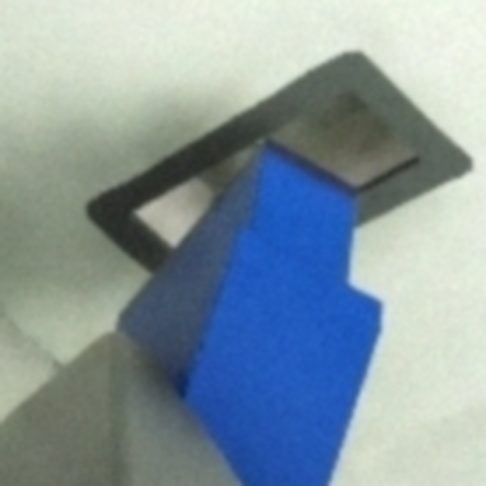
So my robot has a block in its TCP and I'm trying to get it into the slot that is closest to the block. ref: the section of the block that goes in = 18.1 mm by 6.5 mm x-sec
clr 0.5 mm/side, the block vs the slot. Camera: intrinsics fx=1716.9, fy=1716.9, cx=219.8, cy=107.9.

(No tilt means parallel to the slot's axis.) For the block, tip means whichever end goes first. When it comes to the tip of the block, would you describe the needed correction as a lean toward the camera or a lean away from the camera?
Toward

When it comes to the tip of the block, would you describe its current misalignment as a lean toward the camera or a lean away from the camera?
Away

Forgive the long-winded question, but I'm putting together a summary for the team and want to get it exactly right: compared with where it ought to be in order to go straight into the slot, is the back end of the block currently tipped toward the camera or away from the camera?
Toward

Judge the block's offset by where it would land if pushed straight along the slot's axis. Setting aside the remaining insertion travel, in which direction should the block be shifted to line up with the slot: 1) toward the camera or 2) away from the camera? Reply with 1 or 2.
2

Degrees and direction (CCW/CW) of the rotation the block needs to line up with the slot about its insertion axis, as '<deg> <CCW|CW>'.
18.3 CW

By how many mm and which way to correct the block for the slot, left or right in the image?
1.7 mm right

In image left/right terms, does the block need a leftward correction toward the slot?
No
